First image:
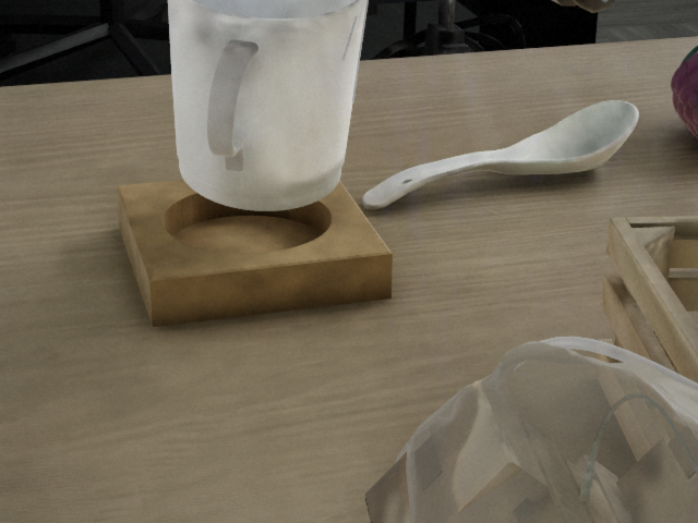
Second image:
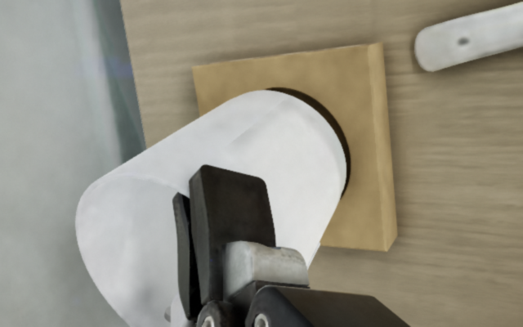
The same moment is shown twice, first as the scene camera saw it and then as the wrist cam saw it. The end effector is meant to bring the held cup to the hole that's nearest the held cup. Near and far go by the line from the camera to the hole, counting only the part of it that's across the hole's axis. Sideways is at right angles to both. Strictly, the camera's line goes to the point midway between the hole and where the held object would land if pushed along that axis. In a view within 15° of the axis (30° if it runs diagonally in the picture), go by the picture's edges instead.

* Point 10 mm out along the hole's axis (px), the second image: (274, 162)
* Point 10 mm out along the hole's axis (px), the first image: (247, 194)
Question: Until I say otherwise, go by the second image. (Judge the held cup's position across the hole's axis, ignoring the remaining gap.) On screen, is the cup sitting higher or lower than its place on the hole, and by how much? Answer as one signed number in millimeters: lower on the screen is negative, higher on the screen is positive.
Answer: +0.9 mm
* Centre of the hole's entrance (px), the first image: (247, 217)
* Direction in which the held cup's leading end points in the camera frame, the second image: [0.43, -0.44, 0.78]
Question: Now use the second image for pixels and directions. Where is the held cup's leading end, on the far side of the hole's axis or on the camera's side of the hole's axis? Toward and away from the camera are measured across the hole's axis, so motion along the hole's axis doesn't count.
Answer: Camera's side
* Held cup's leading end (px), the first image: (260, 167)
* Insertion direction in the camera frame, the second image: [0.48, -0.28, 0.83]
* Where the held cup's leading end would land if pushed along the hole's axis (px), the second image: (294, 147)
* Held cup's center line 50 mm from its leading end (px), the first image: (265, 55)
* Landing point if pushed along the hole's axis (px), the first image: (261, 212)
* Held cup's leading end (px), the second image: (276, 158)
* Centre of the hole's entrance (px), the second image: (283, 156)
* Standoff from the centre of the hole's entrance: 19.3 mm
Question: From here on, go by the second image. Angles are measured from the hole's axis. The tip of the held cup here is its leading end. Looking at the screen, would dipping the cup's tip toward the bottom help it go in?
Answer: Yes
